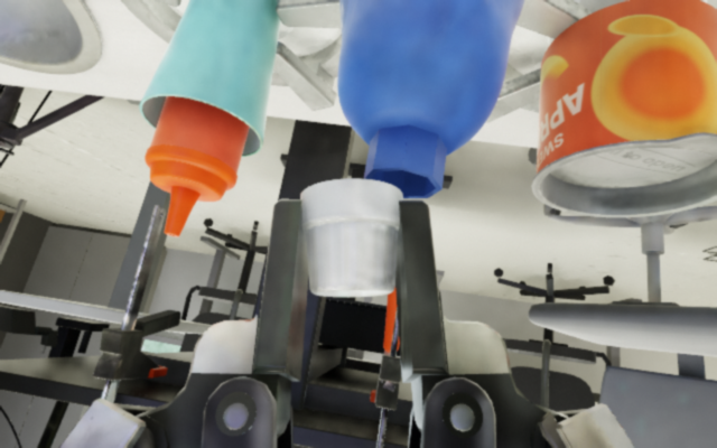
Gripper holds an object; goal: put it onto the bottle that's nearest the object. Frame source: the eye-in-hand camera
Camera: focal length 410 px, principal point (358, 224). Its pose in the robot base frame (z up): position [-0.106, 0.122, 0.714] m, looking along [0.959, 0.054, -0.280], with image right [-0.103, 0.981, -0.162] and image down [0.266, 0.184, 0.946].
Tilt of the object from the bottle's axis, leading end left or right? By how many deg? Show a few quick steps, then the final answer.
Leading end at (351, 195)
20 mm back along its center line: (352, 278)
If it were straight, that would be at (337, 277)
The difference has a component of 14.9 px right
At about 4.36 px/mm, that's 14.9 / 4.36 = 3.4 mm
Its back end leans asin(3.4 / 20) = 10° that way, so its leading end points left
Final answer: Left, 10°
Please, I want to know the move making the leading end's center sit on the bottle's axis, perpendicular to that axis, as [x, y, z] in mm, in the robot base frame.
[1.0, 12.0, 0.0]
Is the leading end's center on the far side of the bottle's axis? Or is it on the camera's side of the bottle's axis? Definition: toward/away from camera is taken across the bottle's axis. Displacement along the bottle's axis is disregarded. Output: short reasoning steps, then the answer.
Leading end at (351, 195), bottle at (402, 184)
Gap along the axis ≈ 5.8 mm
Pushed straight on, it lands at (355, 174)
Its miss has a component of 3.3 px towards the camera
Scale that way ≈ 1.57 px/mm
Offset = 3.3 / 1.57 = 2.1 mm
Final answer: Camera's side
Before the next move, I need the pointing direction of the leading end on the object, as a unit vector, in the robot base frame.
[0.00, -0.17, -0.99]
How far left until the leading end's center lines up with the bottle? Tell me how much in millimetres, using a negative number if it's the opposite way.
-11.9
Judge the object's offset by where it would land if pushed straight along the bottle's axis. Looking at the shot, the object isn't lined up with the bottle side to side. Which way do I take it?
Right
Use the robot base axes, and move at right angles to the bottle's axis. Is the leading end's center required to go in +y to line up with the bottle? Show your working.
Move right ≈ 11.9 mm, along [-0.09, 1.00, 0.00]
Move away from the camera ≈ 2.1 mm, along [1.00, 0.09, 0.00]
y: 11.9 × 1.0 + 2.1 × 0.09 = 12.1 mm
Final answer: Yes
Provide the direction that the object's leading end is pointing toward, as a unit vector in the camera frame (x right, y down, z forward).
[-0.01, -0.96, 0.26]
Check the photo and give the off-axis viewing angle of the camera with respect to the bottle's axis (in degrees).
67°
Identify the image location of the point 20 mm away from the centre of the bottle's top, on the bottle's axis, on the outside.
(391, 262)
